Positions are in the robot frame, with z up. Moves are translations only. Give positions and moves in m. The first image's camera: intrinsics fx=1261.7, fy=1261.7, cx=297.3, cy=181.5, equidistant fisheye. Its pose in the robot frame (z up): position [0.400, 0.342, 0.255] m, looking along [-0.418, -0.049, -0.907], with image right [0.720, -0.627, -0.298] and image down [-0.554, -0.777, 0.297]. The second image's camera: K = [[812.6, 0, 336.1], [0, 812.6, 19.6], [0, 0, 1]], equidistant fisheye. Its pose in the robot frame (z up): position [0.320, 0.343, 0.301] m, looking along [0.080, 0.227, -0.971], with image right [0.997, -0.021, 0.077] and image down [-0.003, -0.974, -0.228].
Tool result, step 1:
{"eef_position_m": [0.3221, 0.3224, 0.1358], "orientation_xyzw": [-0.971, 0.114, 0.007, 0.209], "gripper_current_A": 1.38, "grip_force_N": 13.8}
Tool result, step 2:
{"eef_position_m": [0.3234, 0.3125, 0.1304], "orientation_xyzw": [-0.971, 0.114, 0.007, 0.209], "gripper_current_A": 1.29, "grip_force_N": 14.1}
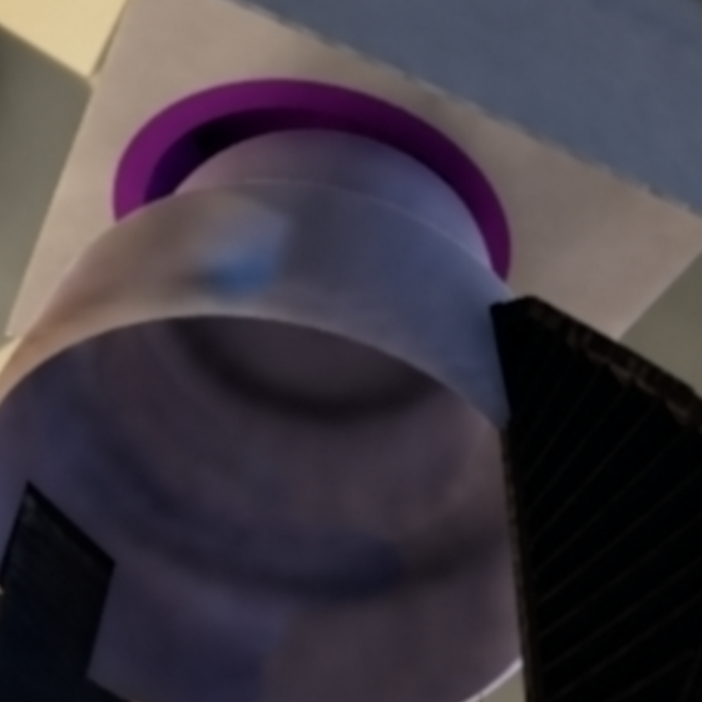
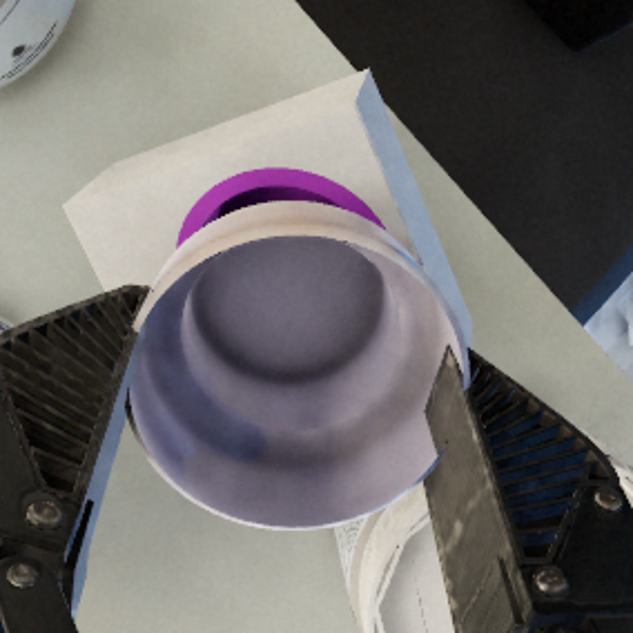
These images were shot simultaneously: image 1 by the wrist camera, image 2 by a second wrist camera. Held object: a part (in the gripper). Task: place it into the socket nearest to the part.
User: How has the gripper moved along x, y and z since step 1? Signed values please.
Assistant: [0.0013, -0.0099, -0.0054]
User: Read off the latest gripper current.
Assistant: 1.29 A
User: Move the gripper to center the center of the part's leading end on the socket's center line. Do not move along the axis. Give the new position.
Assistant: [0.3218, 0.3151, 0.1311]
